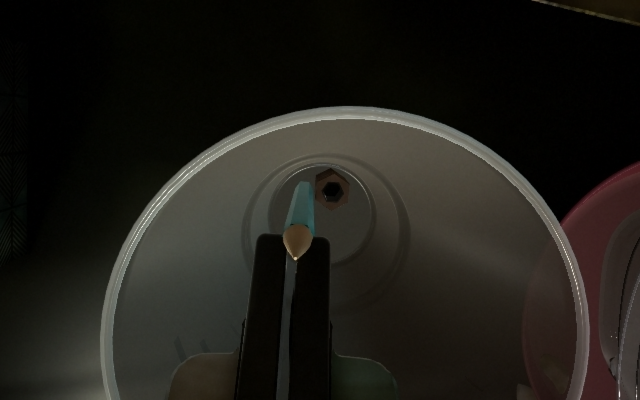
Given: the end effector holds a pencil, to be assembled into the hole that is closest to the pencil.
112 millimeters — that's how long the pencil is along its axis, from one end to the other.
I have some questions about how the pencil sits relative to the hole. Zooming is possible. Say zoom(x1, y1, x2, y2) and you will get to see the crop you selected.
zoom(230, 120, 360, 250)
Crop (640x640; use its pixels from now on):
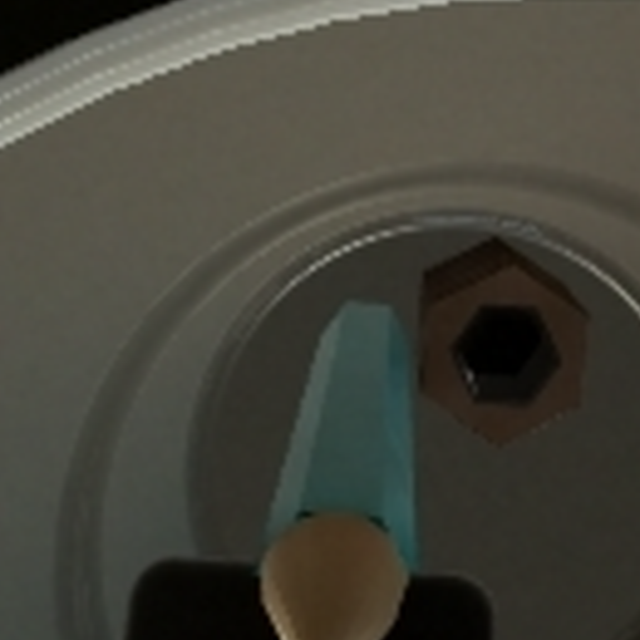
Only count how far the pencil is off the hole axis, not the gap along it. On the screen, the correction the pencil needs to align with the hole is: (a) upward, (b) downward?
(b) downward
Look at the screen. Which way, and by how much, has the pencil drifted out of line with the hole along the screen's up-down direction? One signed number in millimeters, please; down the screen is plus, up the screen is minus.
-5.2 mm
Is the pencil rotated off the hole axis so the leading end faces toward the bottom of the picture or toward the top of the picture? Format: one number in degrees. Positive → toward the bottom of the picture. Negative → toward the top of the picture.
-1.4
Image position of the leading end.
(364, 340)
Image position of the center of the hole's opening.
(505, 355)
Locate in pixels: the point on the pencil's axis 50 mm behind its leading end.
(360, 454)
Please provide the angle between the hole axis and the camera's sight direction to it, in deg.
7.7°
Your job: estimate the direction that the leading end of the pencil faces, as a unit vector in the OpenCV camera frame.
[-0.03, -0.16, 0.99]
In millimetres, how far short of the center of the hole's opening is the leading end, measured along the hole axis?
Can't tell exactly from nearly end-on: about 27 to 51 mm. A look from the side would settle it.
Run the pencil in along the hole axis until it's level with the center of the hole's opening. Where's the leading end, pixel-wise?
(366, 301)
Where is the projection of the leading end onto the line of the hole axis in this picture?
(526, 402)
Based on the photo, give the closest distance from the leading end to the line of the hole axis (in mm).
14.3 mm
